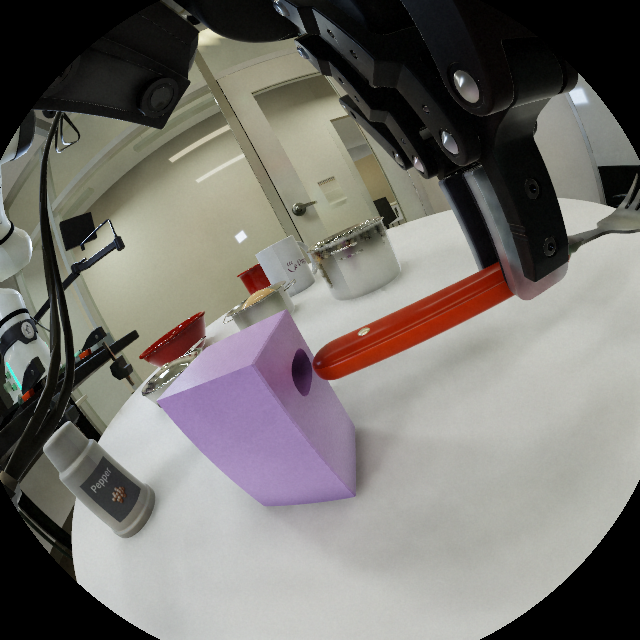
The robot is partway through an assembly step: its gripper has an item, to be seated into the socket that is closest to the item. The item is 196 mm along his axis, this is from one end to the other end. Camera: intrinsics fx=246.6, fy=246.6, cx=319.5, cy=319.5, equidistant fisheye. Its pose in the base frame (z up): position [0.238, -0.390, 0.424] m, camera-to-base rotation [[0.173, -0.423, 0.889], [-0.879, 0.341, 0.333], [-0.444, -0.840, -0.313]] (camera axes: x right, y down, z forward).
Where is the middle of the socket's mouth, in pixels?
(302, 370)
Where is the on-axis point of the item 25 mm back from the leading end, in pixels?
(385, 338)
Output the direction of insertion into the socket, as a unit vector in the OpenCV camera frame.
[-0.89, 0.38, 0.24]
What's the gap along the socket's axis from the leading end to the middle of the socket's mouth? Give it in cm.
0.24 cm
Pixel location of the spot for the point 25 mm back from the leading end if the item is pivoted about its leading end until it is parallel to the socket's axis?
(386, 339)
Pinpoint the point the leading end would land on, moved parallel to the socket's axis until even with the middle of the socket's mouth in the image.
(308, 369)
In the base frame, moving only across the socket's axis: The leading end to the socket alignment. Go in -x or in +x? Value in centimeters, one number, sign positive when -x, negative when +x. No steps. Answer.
0.44
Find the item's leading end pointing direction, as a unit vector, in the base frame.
[-0.05, 1.00, -0.05]
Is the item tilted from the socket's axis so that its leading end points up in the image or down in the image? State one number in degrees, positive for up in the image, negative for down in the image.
-1
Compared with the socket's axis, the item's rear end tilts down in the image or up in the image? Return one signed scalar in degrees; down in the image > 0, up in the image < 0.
-1
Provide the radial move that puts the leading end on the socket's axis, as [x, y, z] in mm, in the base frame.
[-4.4, -0.5, 2.7]
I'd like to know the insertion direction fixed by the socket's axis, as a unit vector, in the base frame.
[-0.10, 0.99, 0.00]
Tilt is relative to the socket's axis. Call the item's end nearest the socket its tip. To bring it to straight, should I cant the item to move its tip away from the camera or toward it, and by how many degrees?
Tip toward the camera, 4°
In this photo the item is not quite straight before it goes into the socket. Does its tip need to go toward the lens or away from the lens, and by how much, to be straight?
Toward the lens, 4°
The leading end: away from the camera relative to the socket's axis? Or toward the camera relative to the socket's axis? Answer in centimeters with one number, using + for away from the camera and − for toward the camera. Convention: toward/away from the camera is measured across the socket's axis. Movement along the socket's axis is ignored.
0.51
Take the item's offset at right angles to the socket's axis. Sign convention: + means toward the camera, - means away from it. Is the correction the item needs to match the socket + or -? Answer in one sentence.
The correction is +.
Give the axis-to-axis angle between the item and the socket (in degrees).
4
